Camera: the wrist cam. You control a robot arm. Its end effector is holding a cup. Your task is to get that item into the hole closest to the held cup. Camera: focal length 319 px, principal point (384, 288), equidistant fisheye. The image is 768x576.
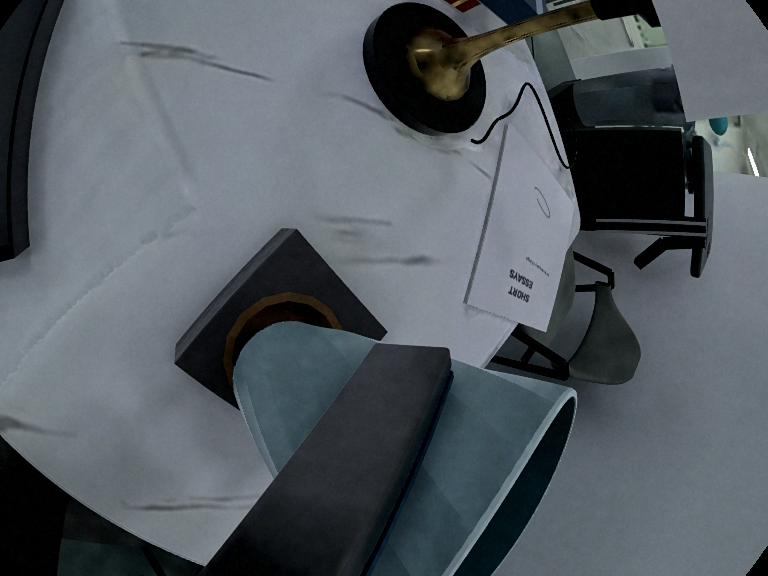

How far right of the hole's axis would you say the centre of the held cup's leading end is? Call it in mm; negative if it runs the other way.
-10
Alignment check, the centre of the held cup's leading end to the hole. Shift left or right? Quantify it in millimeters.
right, 10 mm
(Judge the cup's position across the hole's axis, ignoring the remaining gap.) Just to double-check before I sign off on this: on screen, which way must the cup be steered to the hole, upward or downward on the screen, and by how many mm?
Downward, 3 mm
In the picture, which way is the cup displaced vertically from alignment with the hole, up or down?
Up
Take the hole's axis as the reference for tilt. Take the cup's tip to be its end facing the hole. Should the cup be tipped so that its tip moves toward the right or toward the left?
Its tip should move toward the right.
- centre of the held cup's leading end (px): (285, 375)
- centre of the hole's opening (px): (287, 356)
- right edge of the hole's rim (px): (337, 345)
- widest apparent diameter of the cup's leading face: 109 px
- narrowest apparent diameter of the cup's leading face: 91 px
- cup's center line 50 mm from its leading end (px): (342, 420)
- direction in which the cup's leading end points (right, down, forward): [-0.69, -0.16, 0.71]
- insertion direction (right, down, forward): [-0.56, -0.18, 0.81]
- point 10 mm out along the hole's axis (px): (292, 362)
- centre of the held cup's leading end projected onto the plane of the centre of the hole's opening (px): (270, 354)
